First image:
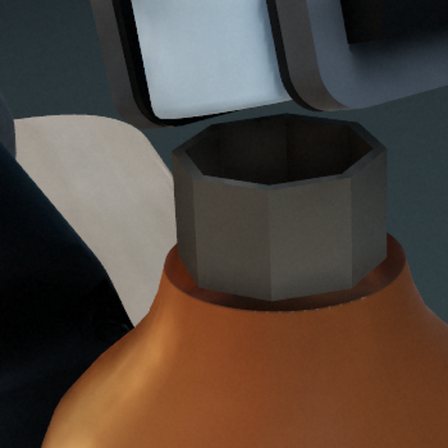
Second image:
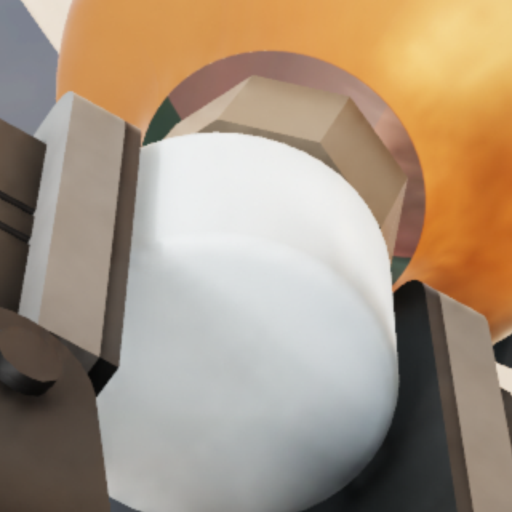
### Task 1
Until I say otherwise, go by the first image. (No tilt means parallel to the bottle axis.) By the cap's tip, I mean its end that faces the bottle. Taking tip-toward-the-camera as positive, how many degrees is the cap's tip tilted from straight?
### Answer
16 degrees

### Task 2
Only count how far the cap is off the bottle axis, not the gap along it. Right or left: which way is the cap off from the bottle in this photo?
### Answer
It's off to the right.

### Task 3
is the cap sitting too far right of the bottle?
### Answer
yes

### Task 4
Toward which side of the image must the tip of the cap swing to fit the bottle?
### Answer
Left

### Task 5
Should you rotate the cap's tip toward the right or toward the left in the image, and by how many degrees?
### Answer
Toward the left, 9°

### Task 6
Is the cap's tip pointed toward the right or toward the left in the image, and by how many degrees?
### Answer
Toward the right, 9°
